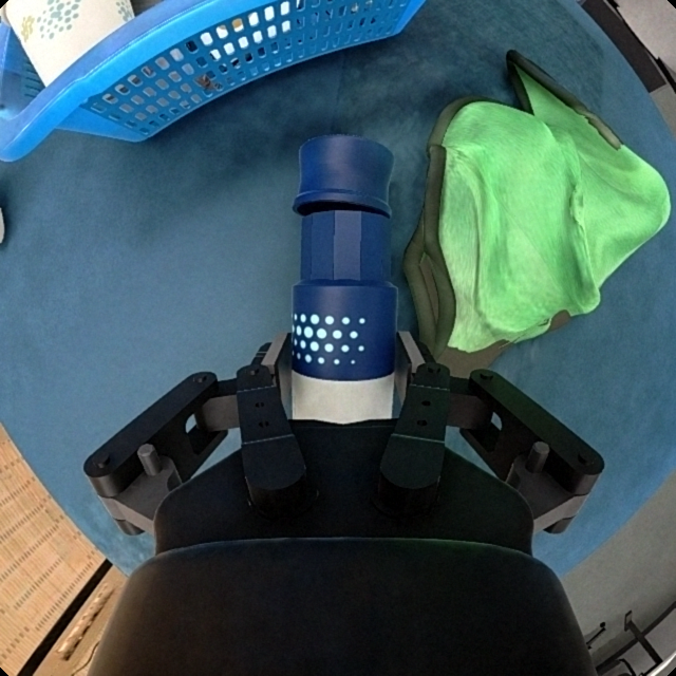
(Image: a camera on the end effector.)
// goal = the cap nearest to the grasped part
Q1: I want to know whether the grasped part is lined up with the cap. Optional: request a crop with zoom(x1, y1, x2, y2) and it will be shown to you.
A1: zoom(160, 150, 490, 480)
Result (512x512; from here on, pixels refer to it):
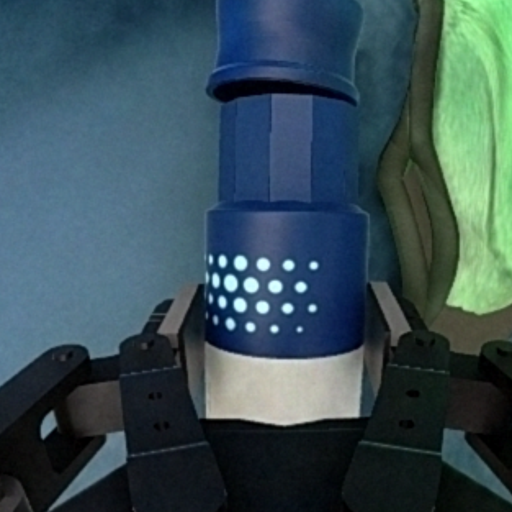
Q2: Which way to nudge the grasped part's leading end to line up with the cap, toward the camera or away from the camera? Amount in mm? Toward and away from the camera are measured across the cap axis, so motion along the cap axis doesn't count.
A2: Unclear from this view: probably between 2 mm toward and 8 mm away. A closer look or another angle would help.
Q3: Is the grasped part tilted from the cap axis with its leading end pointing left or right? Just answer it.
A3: Left
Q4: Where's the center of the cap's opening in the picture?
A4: (281, 99)
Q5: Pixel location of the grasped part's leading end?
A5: (289, 109)
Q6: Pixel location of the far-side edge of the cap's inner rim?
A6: (280, 113)
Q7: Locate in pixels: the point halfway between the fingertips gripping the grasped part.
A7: (284, 317)
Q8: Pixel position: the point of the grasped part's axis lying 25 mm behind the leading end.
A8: (287, 191)
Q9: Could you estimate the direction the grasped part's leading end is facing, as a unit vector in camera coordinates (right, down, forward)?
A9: [0.02, -0.99, -0.15]
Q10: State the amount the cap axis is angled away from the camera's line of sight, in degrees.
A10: 77
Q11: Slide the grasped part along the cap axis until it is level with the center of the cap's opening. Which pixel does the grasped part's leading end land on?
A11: (290, 96)
